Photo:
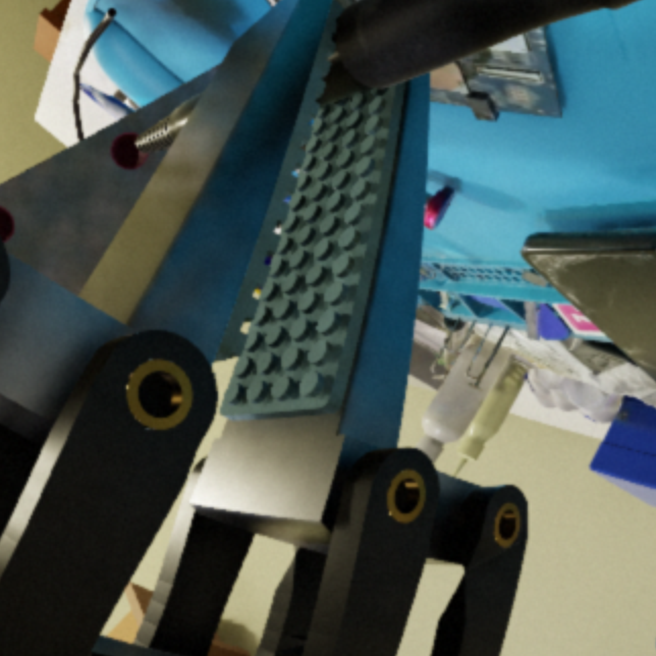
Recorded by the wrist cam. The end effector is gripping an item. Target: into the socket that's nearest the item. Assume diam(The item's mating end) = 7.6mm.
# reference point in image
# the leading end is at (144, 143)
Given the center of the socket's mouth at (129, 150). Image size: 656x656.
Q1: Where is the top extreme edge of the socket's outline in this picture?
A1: (129, 133)
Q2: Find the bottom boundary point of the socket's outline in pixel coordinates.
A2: (129, 168)
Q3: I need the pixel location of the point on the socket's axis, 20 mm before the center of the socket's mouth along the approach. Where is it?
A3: (140, 146)
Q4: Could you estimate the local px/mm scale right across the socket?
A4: 2.9
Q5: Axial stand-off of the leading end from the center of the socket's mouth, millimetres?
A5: Can't tell exactly when looking along the axis: probably 2 to 25 mm. A look from the side would settle it.
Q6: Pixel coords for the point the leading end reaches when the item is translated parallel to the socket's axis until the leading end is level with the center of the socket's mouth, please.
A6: (133, 148)
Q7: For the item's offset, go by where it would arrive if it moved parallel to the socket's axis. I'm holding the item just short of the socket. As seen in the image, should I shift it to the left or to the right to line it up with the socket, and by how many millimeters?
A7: To the left, 1 mm
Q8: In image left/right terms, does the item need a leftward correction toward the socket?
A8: Yes
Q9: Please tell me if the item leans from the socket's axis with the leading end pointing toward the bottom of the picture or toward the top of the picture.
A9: Down
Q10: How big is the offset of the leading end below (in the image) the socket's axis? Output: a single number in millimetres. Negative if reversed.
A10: -1
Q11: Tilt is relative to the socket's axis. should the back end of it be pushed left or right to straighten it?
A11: left
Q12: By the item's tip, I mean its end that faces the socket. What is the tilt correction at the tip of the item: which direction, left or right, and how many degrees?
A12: Right, 7°
